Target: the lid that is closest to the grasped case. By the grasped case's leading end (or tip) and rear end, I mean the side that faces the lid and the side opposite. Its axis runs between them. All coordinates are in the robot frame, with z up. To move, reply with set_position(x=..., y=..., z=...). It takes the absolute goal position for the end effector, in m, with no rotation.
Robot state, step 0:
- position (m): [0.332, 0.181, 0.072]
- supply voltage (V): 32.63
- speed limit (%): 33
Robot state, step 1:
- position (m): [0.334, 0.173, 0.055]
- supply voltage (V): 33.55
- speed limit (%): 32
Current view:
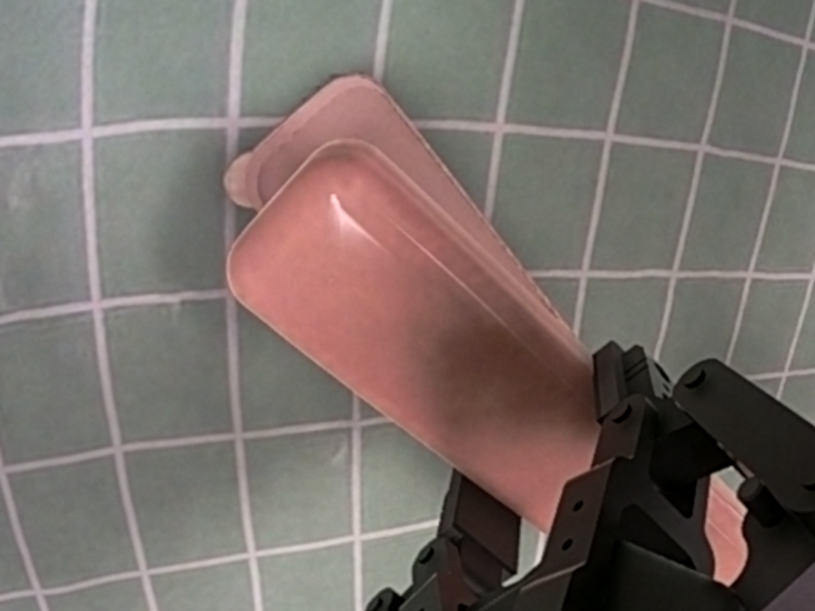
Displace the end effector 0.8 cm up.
set_position(x=0.334, y=0.173, z=0.063)
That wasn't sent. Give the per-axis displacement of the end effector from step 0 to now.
[0.002, -0.008, -0.017]
